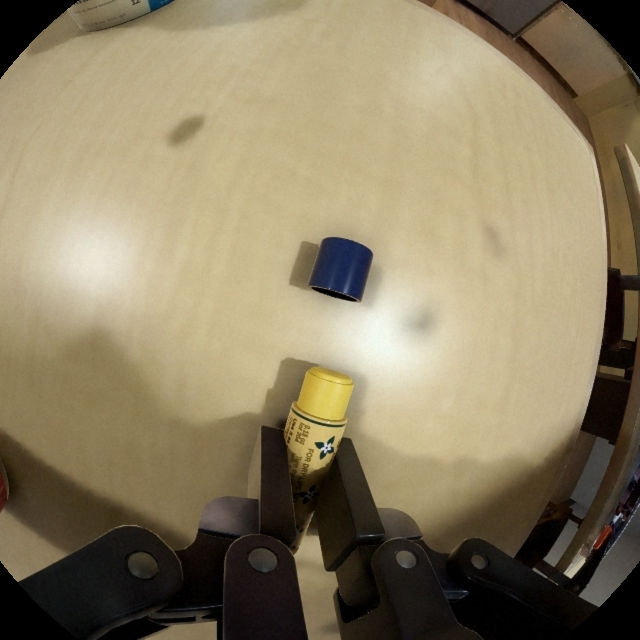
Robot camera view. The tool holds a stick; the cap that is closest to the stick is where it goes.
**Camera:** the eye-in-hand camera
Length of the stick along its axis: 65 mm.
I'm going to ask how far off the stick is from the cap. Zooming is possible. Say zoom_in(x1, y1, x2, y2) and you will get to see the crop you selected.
zoom_in(130, 200, 450, 520)
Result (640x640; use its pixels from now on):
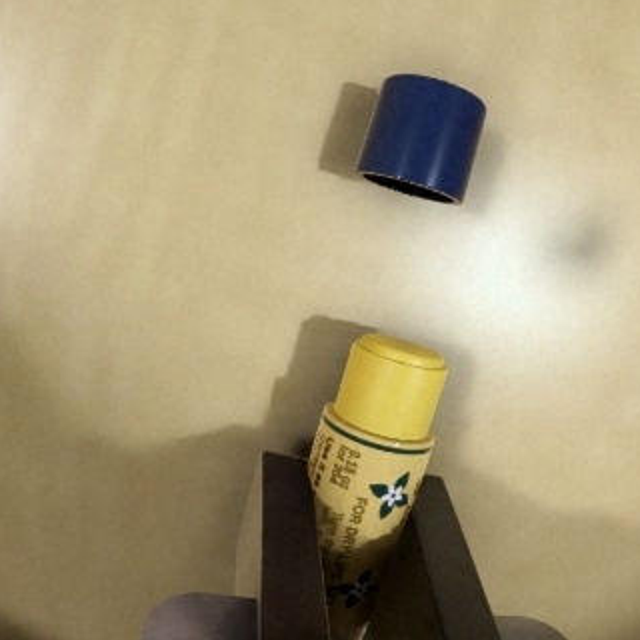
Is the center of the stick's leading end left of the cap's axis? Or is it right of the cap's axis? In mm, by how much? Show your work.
Leading end at (404, 344), cap at (408, 188)
Gap along the axis ≈ 20.8 mm
Pushed straight in, it lands at (447, 198)
Its miss has a component of 39.9 px right
Scale that way ≈ 7.25 px/mm
Offset = 39.9 / 7.25 = 5.5 mm
So: right, 5.5 mm
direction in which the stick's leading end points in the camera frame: [0.28, -0.96, 0.03]
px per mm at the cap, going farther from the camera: 0.9
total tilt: 1°
